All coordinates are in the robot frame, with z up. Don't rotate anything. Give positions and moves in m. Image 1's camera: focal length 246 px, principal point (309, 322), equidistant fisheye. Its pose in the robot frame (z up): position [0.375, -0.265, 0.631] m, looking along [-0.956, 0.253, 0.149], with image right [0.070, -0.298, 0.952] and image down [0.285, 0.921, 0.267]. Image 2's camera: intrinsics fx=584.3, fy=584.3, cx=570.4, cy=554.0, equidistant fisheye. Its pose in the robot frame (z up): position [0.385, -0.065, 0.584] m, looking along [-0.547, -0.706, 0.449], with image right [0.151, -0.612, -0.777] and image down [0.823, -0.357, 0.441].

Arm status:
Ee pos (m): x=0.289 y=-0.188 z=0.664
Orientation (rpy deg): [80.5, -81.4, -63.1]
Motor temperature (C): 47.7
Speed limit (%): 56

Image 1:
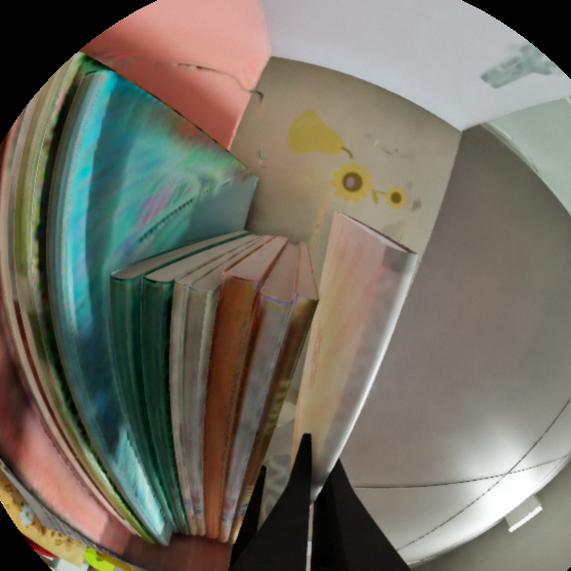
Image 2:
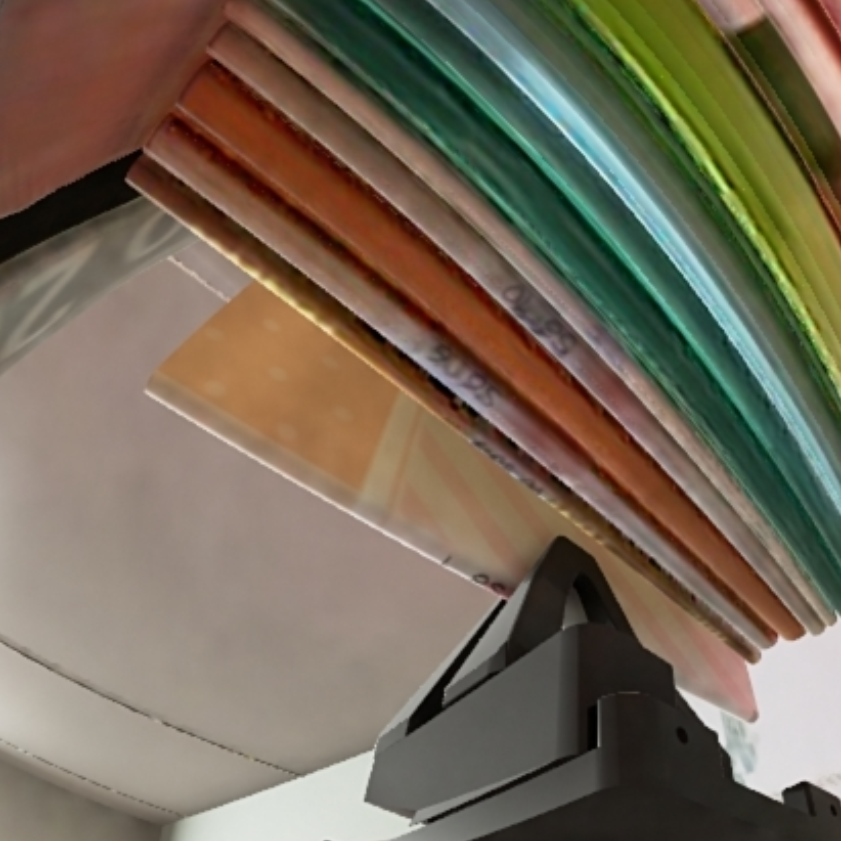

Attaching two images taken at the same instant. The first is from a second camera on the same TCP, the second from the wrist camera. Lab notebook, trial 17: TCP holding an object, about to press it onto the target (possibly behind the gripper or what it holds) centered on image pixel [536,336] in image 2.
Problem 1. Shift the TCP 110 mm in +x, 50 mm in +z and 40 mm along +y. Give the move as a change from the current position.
x=0.110 y=0.040 z=0.050
